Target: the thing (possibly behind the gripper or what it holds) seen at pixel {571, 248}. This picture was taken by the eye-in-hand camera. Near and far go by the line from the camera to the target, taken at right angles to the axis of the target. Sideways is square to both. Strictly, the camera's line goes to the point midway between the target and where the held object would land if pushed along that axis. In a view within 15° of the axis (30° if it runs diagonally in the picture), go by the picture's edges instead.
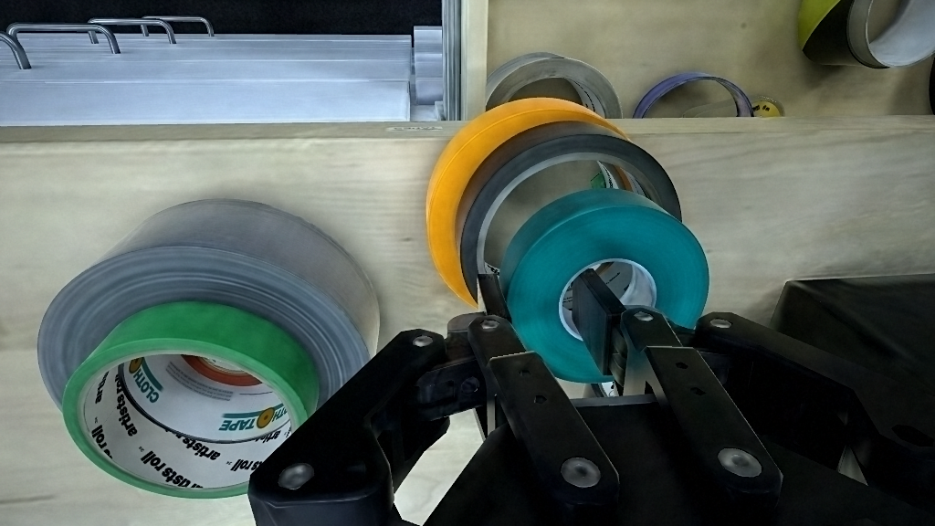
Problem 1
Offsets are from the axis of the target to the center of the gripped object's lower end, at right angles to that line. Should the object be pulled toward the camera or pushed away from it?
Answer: pulled
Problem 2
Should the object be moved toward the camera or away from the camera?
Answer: toward the camera
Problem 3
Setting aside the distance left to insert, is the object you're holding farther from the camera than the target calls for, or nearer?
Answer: Farther
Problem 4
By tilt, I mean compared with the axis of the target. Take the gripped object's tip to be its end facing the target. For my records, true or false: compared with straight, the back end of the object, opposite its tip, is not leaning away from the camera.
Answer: True
